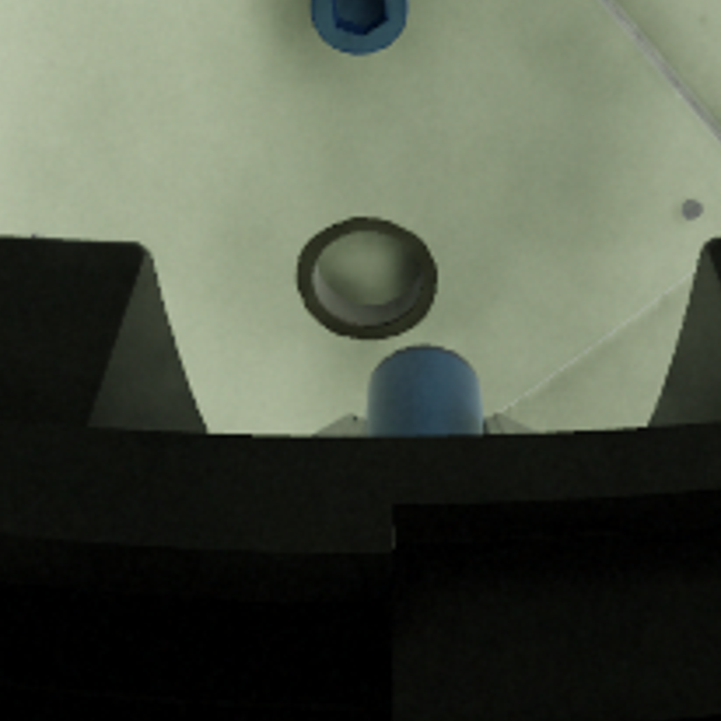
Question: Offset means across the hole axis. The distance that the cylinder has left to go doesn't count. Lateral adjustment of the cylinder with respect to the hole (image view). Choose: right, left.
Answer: Left

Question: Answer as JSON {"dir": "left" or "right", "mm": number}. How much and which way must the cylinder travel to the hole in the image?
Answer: {"dir": "left", "mm": 9}

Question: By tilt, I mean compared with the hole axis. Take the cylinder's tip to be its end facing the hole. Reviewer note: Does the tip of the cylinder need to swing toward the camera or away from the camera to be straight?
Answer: The tip needs to swing 5° toward the camera.

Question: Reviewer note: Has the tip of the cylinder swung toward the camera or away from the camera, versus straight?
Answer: The tip has swung 5° away from the camera.

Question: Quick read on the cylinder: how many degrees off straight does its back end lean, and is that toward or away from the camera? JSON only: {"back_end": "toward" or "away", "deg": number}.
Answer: {"back_end": "toward", "deg": 5}

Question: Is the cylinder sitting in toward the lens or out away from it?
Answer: out
